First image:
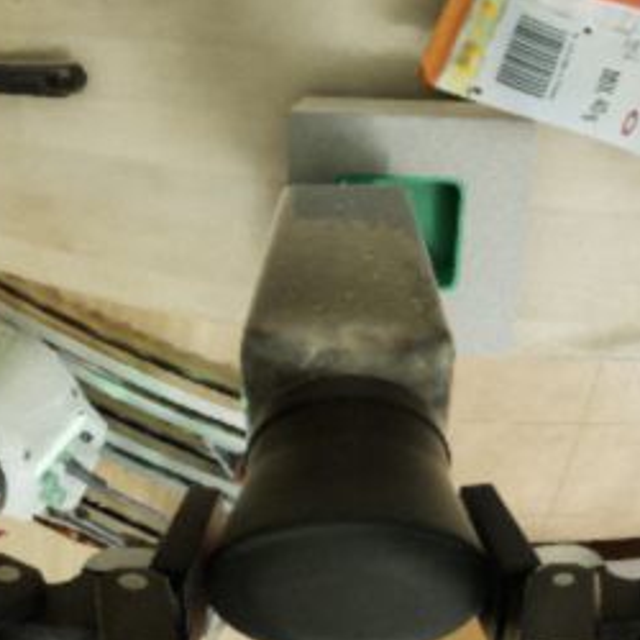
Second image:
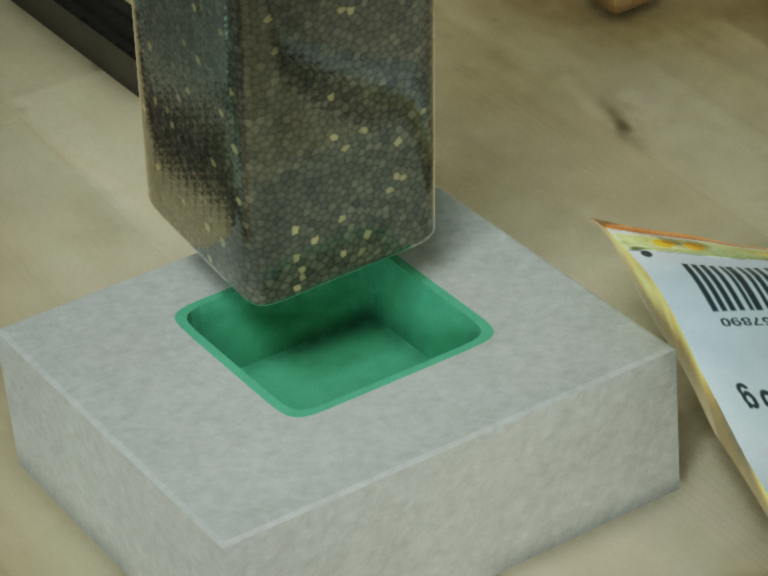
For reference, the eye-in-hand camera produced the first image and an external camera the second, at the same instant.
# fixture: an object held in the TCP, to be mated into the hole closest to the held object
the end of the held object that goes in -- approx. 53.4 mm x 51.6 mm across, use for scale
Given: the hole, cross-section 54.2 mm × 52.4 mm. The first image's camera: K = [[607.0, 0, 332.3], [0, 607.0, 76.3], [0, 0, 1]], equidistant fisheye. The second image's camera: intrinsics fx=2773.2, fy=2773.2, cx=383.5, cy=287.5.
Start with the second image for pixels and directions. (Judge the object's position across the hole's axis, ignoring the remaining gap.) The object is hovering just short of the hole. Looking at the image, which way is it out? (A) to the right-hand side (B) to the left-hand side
B
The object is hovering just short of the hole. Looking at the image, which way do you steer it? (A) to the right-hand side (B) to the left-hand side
A
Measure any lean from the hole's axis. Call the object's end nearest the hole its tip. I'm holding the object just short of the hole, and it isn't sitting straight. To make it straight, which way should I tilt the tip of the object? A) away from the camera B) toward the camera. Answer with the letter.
B
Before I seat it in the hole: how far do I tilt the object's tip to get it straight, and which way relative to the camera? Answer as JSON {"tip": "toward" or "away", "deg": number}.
{"tip": "toward", "deg": 7.3}
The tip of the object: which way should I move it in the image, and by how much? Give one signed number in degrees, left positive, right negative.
-3.1°
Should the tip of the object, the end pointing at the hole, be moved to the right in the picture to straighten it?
Yes
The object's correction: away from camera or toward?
Toward the camera.
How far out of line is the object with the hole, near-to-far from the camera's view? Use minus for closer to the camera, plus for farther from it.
+20.6 mm
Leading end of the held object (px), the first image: (345, 239)
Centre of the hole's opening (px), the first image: (397, 235)
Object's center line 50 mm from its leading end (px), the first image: (345, 297)
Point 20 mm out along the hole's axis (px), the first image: (395, 253)
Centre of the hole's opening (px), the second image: (331, 323)
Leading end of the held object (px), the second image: (290, 220)
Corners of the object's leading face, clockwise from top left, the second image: (142, 201), (322, 131), (441, 239), (256, 316)
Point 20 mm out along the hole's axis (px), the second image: (324, 250)
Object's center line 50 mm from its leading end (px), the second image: (282, 42)
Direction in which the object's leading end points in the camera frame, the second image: [0.02, 0.78, 0.62]
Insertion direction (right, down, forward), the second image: [0.08, 0.85, 0.52]
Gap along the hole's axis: 16.8 mm
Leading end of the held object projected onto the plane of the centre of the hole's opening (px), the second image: (297, 281)
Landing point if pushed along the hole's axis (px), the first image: (350, 225)
